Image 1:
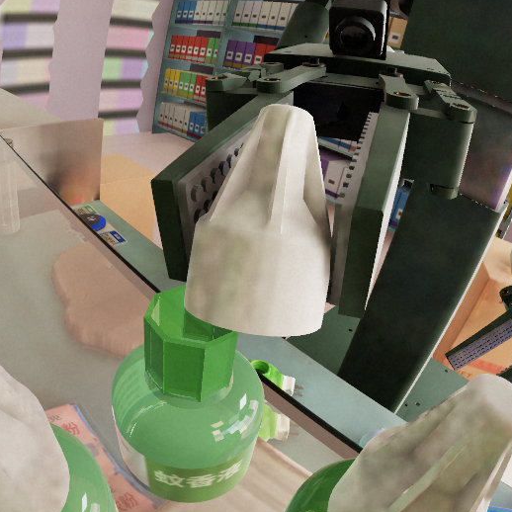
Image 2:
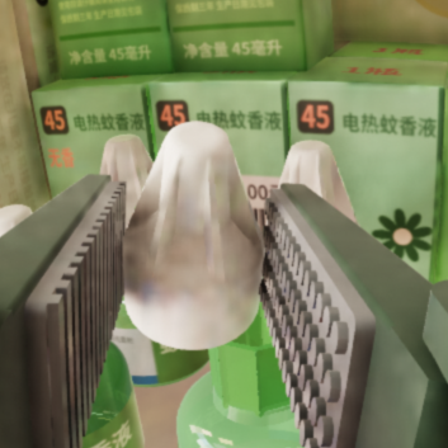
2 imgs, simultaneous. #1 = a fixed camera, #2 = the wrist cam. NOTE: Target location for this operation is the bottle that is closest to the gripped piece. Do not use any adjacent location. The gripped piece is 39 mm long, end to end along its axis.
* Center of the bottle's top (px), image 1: [193, 313]
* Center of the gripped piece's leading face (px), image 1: [252, 312]
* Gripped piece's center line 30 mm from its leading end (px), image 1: [279, 156]
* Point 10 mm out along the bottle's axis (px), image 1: [197, 274]
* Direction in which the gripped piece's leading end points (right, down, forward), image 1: [-0.18, 0.97, 0.18]
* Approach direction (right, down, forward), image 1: [-0.23, 0.83, 0.51]
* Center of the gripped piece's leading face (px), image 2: [192, 296]
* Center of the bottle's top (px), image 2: [258, 320]
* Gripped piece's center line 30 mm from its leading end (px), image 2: [196, 179]
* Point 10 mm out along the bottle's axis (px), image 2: [255, 277]
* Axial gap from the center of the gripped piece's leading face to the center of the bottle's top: 6.6 mm
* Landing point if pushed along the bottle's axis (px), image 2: [195, 324]
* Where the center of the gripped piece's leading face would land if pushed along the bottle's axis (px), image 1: [247, 337]
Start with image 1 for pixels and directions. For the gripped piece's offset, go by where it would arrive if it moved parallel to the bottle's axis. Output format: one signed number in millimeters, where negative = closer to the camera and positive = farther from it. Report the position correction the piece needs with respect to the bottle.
4.9
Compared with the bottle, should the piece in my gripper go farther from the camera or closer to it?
It should go farther from the camera.
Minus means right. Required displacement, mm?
11.9 mm
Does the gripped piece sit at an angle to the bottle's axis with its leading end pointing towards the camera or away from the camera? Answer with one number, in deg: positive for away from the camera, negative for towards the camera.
-21
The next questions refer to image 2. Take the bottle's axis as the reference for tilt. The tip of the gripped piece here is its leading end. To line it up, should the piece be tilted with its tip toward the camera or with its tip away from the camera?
Tilt it 20° with its tip toward the camera.
